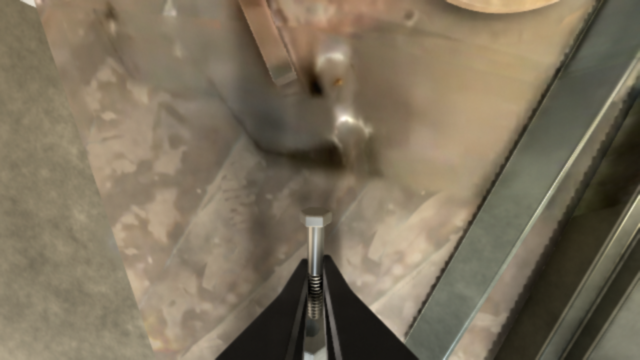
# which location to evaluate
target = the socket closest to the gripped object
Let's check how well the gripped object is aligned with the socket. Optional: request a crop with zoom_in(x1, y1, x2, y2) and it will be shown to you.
zoom_in(260, 250, 370, 360)
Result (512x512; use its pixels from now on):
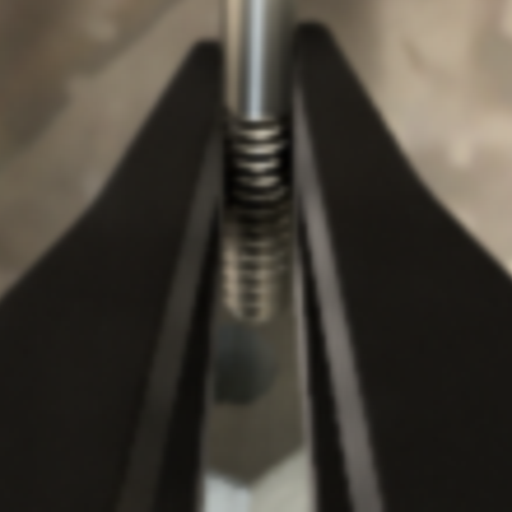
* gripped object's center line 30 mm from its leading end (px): (258, 43)
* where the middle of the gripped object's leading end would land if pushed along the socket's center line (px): (252, 362)
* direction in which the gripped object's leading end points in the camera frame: [0.00, 0.98, 0.19]
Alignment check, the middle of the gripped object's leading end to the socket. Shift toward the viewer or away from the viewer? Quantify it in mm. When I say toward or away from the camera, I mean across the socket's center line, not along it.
0 mm
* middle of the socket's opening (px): (229, 362)
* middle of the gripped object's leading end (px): (258, 297)
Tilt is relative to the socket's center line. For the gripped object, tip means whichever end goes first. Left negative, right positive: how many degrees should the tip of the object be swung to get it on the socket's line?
-5°
